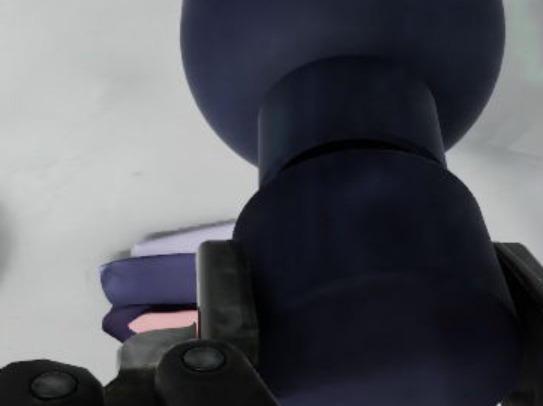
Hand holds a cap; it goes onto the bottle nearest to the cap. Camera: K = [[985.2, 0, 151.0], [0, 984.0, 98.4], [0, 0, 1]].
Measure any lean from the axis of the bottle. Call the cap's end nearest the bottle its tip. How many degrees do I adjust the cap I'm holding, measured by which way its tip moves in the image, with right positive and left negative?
4°

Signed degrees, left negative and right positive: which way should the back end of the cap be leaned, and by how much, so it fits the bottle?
-4°

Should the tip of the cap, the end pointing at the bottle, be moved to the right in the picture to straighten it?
Yes

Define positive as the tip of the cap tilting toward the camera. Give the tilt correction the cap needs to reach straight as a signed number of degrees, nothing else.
4

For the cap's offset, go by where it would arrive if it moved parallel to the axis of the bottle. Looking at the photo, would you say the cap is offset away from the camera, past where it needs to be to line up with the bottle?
No

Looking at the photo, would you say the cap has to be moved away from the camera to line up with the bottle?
Yes

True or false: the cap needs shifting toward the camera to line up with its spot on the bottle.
False
